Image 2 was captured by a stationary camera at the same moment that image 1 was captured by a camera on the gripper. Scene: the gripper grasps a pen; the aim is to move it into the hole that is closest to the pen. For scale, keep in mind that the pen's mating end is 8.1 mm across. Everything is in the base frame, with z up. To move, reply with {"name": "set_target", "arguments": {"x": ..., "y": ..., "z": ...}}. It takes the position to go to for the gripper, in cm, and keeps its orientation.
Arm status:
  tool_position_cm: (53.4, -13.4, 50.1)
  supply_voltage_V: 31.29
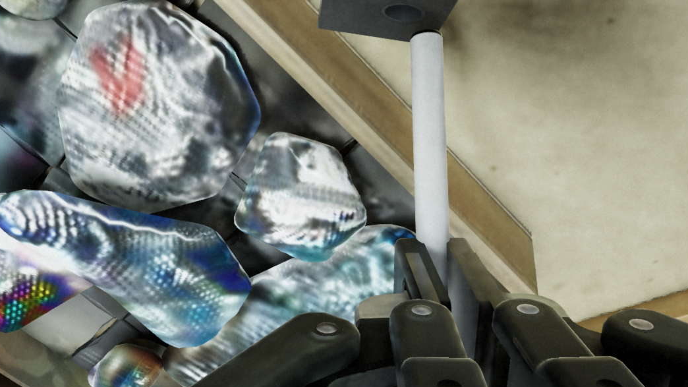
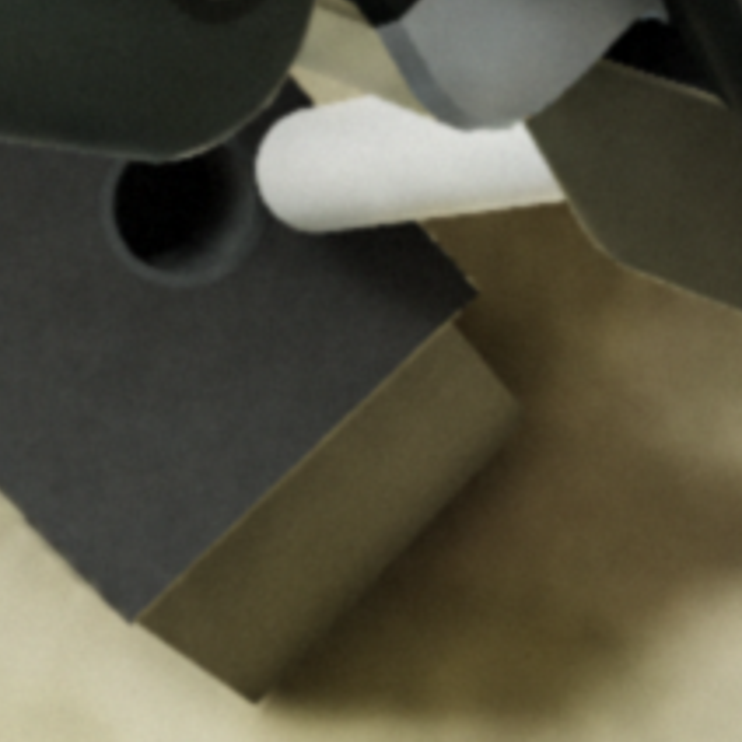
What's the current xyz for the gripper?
(53.4, -13.4, 50.1)
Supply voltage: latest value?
31.29 V
